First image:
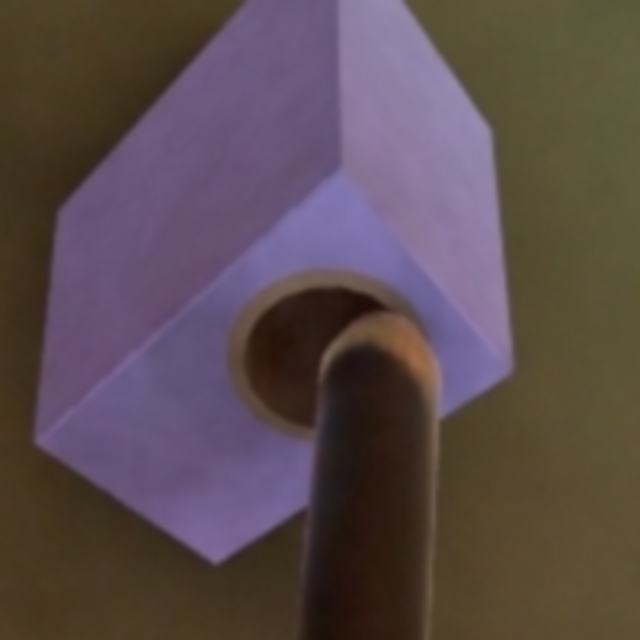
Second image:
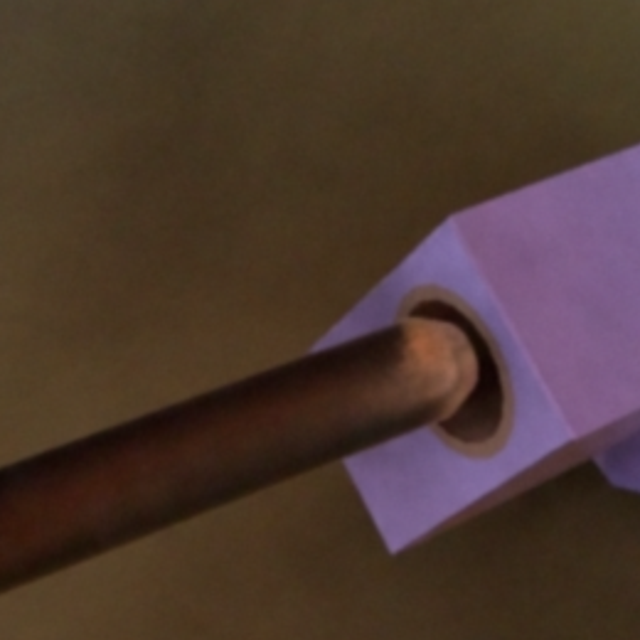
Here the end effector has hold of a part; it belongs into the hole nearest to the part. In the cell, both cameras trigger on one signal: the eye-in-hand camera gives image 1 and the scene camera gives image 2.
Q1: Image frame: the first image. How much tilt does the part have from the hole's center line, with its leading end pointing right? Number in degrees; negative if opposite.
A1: +5

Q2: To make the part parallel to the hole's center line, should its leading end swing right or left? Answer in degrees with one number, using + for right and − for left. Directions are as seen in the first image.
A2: -5

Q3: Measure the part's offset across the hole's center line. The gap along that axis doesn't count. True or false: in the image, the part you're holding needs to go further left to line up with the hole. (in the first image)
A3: True

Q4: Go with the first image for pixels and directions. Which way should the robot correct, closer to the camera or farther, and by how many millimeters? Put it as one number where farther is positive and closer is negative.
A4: +4.6 mm

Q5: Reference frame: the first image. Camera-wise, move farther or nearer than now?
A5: Farther
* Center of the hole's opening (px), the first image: (328, 363)
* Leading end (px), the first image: (382, 346)
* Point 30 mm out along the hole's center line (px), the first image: (332, 608)
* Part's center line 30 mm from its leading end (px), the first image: (364, 606)
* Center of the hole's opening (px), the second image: (451, 371)
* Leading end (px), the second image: (457, 356)
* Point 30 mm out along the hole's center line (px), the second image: (235, 465)
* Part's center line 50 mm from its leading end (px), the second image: (42, 515)
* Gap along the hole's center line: 3.3 mm
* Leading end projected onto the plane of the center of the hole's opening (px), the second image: (479, 346)
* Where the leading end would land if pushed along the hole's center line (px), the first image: (381, 321)

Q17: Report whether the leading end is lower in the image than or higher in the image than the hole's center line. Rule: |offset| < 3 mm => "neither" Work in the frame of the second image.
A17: neither

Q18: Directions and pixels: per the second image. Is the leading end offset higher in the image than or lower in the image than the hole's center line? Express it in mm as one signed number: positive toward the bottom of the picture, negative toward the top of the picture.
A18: -1.3
